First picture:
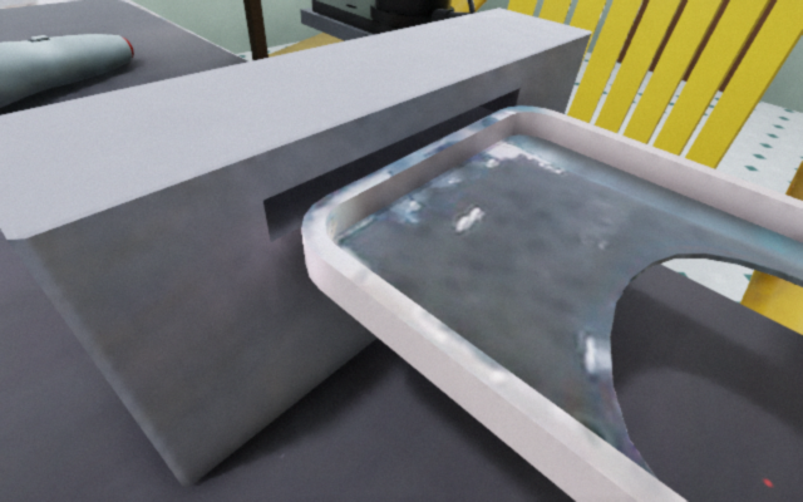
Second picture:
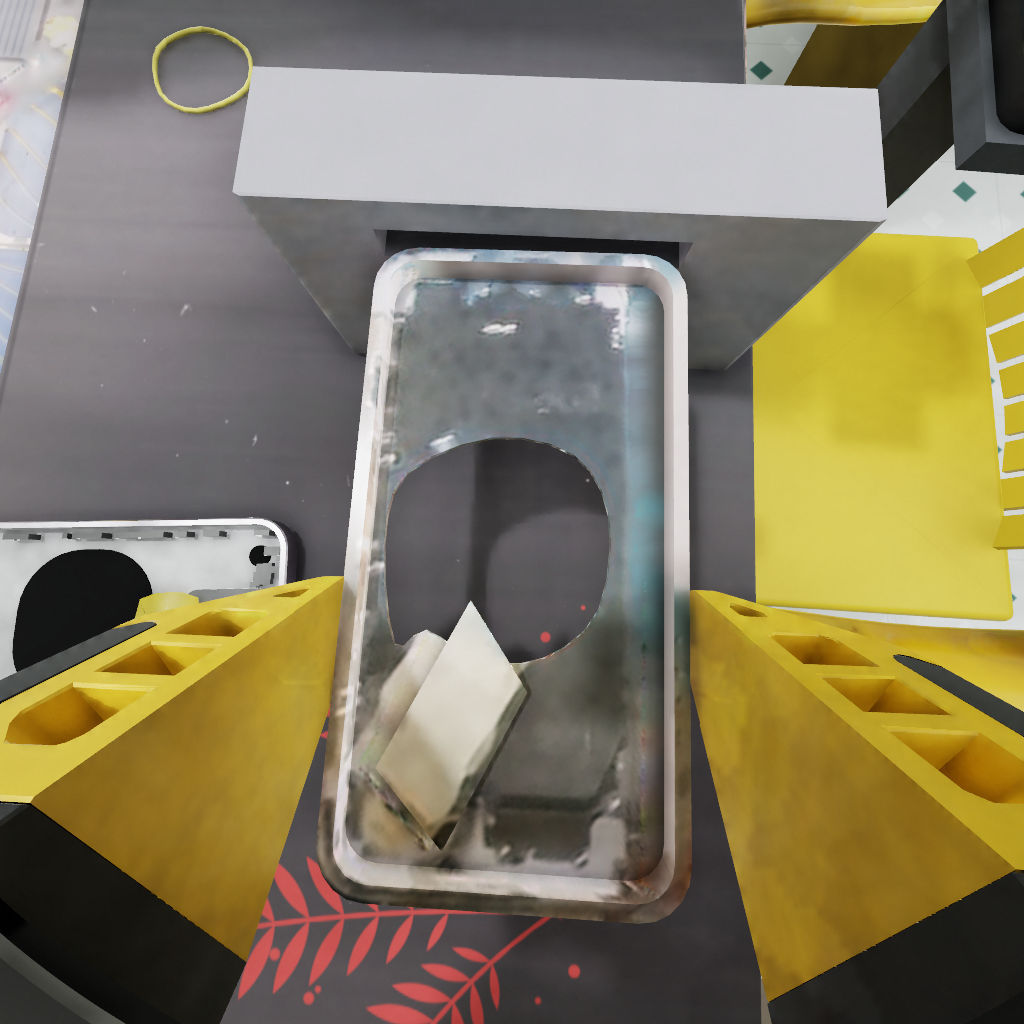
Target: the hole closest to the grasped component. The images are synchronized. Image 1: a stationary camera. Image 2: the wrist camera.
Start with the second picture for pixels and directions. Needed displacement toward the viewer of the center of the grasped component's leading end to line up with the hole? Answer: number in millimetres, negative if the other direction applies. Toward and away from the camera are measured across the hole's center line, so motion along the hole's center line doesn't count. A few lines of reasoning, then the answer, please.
The second picture: leading end at (530, 262), hole at (531, 249)
The first picture: leading end at (426, 161), hole at (422, 148)
Let g be the gap along the axis, d the offset away from the second picture's camera, and s the offset to the right in the second picture
s ≈ -0.1 mm
In the second picture it looks 2.9 mm out along the axis: 0.76 g + 0.65 d = 2.9
In the first picture it looks 2.1 mm across the axis (down is positive): 0.83 d - 0.55 s = 2.1
Solving: g = 1.7 mm, d = 2.5 mm
Answer: +2.5
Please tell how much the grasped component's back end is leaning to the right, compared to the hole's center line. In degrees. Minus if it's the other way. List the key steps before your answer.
Leading end at (530, 262)
50 mm back along its center line: (521, 443)
If it were straight, that would be at (521, 443)
The difference has a component of 0.7 px to the right
At about 3.99 px/mm, that's 0.7 / 3.99 = 0.2 mm
Its back end leans asin(0.2 / 50) = 0° that way
Answer: 0
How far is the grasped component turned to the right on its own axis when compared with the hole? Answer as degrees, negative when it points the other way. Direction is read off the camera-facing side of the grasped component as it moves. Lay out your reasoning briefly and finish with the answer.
Across its leading end, its midline runs from (404, 258) to (659, 266)
Matched to the hole, that would run from (403, 257) to (658, 267)
So it's rolled about 1° to the left
Answer: -1
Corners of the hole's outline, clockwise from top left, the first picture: (263, 200), (520, 87), (512, 119), (270, 242)
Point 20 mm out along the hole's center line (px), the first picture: (497, 185)
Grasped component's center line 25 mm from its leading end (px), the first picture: (522, 210)
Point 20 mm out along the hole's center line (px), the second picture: (527, 320)
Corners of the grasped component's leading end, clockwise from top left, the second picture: (399, 246), (664, 254), (654, 276), (408, 269)
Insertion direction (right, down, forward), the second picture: [0.05, -0.99, 0.13]
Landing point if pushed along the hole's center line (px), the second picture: (530, 256)
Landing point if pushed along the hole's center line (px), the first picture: (420, 158)
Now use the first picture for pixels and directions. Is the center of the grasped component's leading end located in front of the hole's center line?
No
